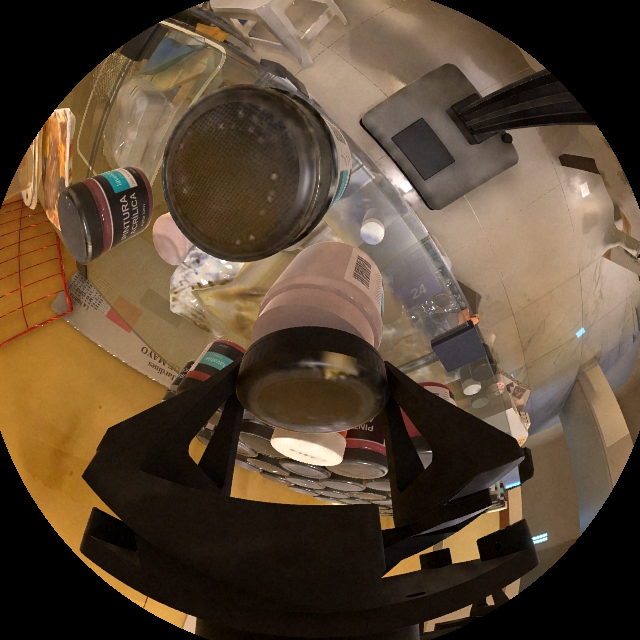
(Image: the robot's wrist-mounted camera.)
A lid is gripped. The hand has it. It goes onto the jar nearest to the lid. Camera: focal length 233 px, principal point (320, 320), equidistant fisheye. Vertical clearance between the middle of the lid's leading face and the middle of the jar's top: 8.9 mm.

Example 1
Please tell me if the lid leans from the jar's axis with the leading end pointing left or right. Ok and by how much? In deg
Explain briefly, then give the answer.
Leading end at (312, 380)
10 mm back along its center line: (312, 398)
If it were straight, that would be at (307, 397)
The difference has a component of 4.9 px right
At about 2.24 px/mm, that's 4.9 / 2.24 = 2.2 mm
Its back end leans asin(2.2 / 10) = 13° that way, so its leading end points left
=> Left, 13°
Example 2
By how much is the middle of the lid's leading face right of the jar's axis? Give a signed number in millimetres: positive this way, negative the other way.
5.6
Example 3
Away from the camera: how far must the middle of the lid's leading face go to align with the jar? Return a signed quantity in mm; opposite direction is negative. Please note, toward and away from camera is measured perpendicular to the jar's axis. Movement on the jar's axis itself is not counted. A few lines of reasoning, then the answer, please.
Leading end at (312, 380), jar at (308, 356)
Gap along the axis ≈ 8.9 mm
Pushed straight on, it lands at (317, 366)
Its miss has a component of 5.8 px away from the camera
Scale that way ≈ 1.28 px/mm
Offset = 5.8 / 1.28 = 4.5 mm
=> -4.5
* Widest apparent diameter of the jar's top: 125 px
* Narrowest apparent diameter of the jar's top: 82 px
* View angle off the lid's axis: 55°
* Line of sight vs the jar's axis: 50°
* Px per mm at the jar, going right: 2.1
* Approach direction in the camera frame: [0.23, -0.61, 0.76]
